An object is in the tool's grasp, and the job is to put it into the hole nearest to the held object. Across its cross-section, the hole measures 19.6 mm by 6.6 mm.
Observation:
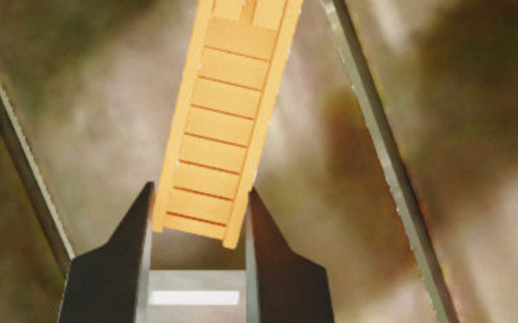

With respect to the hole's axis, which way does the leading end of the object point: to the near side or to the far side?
Far side

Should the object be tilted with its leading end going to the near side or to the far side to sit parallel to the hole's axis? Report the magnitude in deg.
Near side, 4°

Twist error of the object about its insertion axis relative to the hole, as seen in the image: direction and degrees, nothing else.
counterclockwise 4°

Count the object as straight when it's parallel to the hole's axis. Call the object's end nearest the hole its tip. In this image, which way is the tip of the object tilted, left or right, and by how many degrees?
Left, 15 degrees

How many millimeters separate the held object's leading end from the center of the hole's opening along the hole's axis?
13.9 mm

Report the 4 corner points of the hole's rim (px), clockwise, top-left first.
(152,290), (239,291), (237,304), (147,304)

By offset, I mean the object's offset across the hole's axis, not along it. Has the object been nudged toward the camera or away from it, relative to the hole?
Away from it

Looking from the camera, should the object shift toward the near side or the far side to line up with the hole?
Near side

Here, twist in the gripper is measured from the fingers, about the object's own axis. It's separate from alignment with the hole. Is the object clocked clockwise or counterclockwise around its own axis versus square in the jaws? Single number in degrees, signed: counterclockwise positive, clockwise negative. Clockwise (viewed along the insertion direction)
-1

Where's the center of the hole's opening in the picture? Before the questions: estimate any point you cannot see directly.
(194,297)

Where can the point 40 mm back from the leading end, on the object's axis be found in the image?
(237,53)

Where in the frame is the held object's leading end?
(192,235)

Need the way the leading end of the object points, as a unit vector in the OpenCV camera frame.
[-0.22, 0.89, 0.40]
